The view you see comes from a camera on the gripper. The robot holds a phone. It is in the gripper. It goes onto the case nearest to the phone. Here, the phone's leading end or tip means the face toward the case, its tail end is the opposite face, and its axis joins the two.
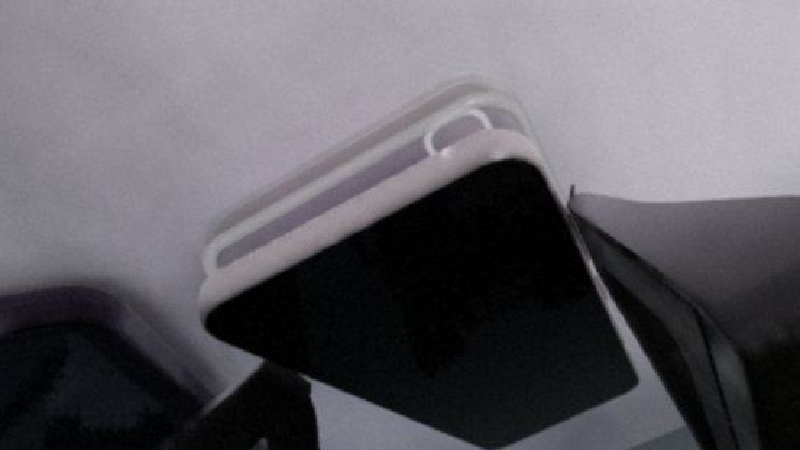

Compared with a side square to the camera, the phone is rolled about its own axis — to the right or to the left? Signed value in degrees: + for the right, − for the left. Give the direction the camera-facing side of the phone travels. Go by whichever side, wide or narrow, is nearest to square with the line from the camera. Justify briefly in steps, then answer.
Across its leading end, its midline runs from (394, 389) to (598, 292)
Square to the camera, that would run from (381, 380) to (601, 305)
So it's rolled about 14° to the left
Final answer: -14

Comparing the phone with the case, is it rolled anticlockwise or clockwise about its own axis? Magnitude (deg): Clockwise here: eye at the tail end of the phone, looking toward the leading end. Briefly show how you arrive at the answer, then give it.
Across its leading end, its midline runs from (394, 389) to (598, 292)
Matched to the case, that would run from (395, 390) to (598, 291)
So it's rolled about 0°
Final answer: 0°

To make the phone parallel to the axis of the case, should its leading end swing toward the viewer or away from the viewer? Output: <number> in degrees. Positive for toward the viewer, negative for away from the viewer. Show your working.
Leading end at (493, 342)
10 mm back along its center line: (503, 371)
If it were straight, that would be at (503, 370)
The difference has a component of 0.2 px away from the viewer
At about 1.46 px/mm, that's 0.2 / 1.46 = 0.1 mm
Its tail end leans asin(0.1 / 10) = 1° that way, so its leading end points toward the viewer
Final answer: -1

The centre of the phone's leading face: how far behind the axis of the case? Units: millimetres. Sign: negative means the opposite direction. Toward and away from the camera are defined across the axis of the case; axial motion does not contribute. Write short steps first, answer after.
Leading end at (493, 342), case at (492, 326)
Gap along the axis ≈ 7.6 mm
Pushed straight on, it lands at (486, 321)
Its miss has a component of 6.4 px toward the viewer
Scale that way ≈ 1.63 px/mm
Offset = 6.4 / 1.63 = 3.9 mm
Final answer: -3.9

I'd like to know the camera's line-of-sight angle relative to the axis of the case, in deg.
60°
